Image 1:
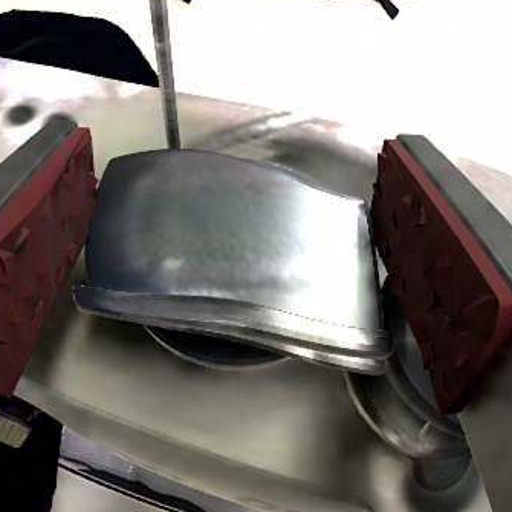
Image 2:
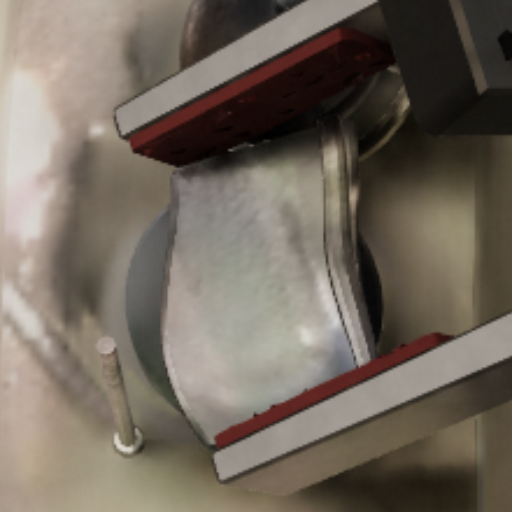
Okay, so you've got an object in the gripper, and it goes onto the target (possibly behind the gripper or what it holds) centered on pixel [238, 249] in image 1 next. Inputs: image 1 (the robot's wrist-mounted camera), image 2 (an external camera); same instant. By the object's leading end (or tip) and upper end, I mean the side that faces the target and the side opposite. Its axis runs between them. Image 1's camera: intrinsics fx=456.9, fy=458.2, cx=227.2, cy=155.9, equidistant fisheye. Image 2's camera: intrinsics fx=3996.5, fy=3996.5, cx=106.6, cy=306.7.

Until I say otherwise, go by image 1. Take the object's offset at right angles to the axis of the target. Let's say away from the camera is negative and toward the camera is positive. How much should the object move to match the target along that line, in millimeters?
-1.8 mm
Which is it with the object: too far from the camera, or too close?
Too close to the camera, 1.8 mm.
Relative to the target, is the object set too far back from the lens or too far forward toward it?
Too far forward toward the lens, 1.8 mm.
